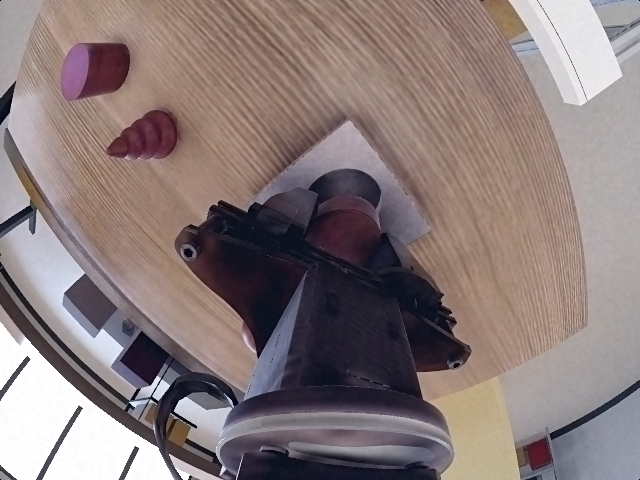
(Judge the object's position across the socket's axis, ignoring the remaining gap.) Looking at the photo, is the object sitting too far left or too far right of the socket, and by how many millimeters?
Too far right, 2 mm

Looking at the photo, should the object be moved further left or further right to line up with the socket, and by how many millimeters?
Further left, 2 mm

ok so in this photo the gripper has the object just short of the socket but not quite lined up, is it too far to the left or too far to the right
too far to the right

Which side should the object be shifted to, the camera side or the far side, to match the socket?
The camera side, 11 mm.
